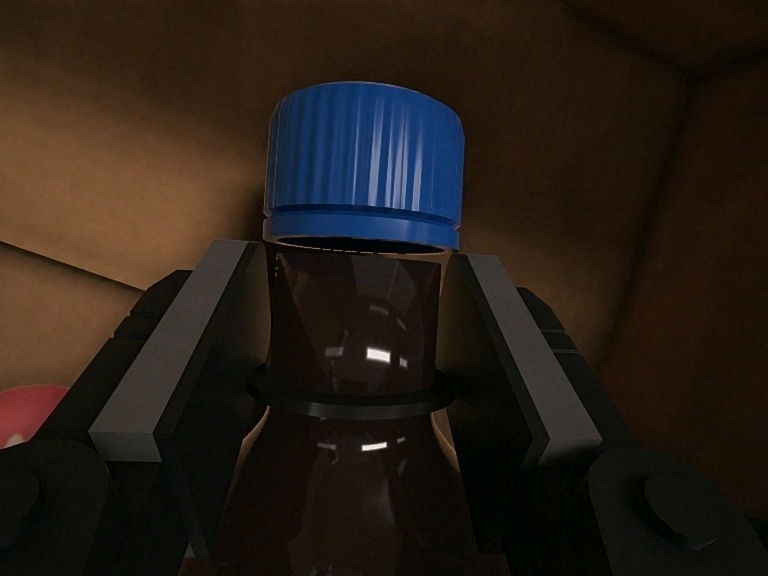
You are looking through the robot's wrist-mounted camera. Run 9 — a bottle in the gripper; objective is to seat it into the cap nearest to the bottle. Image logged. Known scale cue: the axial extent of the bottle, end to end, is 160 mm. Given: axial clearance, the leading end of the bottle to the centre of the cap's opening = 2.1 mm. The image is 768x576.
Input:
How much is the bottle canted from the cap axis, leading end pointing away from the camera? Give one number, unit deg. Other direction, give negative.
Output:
0
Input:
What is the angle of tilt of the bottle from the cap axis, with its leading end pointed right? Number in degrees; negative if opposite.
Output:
0
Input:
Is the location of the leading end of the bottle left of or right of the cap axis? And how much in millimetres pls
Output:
0.1 mm left
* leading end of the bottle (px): (360, 259)
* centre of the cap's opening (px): (361, 246)
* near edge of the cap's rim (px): (362, 238)
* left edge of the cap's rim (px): (277, 241)
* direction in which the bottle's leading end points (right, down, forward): [0.06, -1.00, -0.02]
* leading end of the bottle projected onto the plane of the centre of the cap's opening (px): (360, 246)
